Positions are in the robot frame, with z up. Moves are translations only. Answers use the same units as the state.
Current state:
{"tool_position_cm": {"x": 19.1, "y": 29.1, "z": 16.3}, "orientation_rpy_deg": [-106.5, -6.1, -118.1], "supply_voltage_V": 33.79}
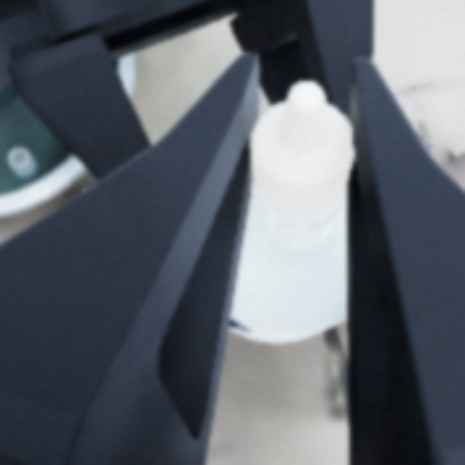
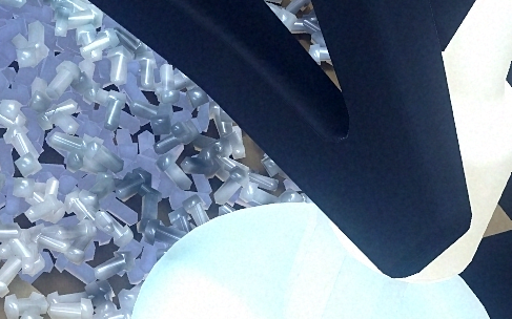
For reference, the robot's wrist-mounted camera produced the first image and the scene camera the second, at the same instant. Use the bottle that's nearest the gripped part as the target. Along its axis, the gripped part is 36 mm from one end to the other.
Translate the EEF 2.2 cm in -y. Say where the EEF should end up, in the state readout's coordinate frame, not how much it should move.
{"x": 19.1, "y": 26.9, "z": 16.3}
